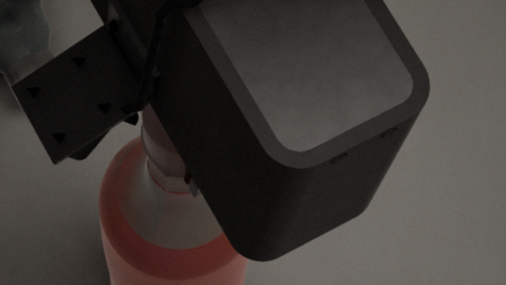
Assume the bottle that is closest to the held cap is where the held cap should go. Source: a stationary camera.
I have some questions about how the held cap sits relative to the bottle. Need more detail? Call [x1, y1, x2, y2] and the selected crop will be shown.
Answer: [110, 40, 260, 190]
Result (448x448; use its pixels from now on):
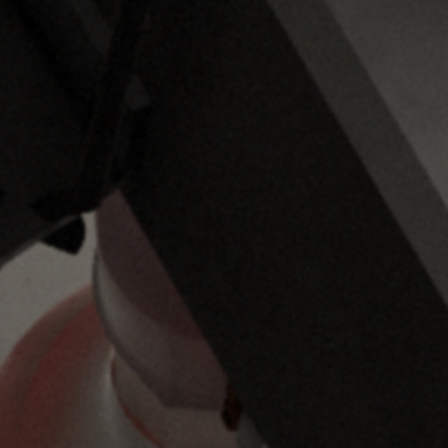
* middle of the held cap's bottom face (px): [229, 275]
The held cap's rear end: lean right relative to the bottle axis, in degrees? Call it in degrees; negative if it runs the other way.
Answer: -1
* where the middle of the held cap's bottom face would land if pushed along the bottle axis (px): [229, 320]
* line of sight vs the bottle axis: 17°
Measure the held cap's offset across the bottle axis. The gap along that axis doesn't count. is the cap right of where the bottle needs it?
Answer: yes
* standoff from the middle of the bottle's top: 17 mm
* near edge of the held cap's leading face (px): [228, 408]
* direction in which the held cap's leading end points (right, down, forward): [-0.03, 0.30, 0.95]
